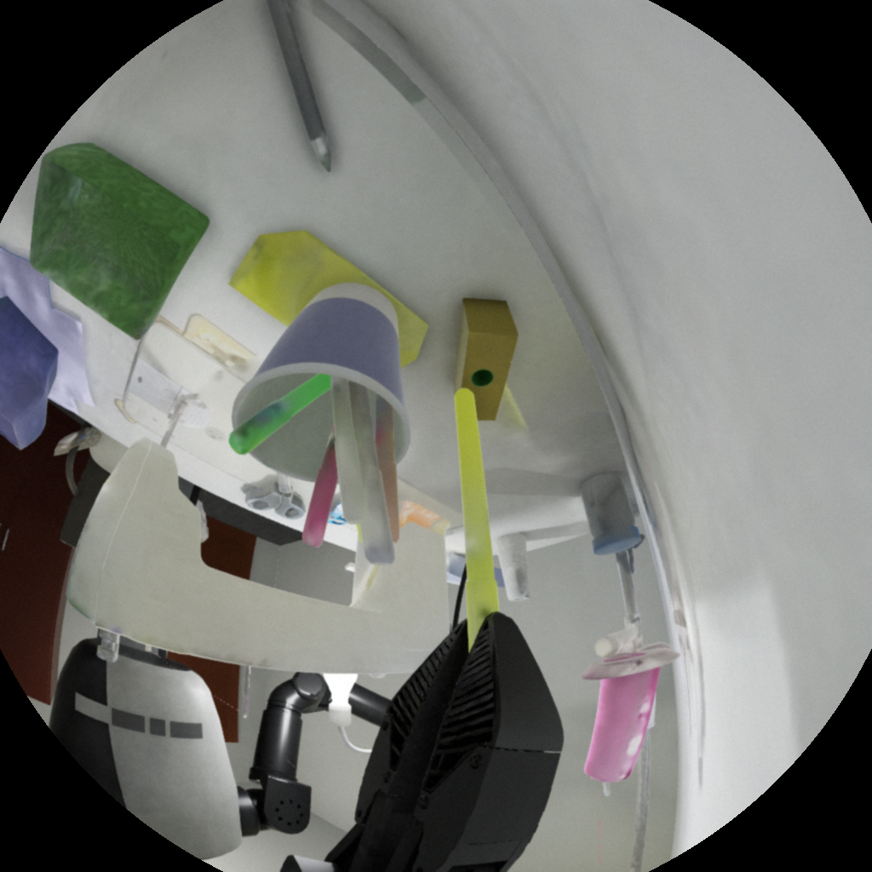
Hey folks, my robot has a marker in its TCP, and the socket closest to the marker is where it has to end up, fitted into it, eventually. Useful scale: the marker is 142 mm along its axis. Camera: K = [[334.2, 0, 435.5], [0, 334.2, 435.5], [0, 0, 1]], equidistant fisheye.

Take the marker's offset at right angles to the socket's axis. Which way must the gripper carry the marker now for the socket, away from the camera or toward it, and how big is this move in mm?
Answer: Away from the camera, 11.6 mm.

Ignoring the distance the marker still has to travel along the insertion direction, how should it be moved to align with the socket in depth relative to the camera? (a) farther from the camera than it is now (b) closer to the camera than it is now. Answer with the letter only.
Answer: a

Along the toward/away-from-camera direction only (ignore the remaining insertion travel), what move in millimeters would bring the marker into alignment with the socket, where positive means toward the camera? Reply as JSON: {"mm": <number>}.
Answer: {"mm": -11.6}

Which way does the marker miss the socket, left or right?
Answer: left

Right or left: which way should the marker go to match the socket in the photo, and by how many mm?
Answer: Right, 12.1 mm
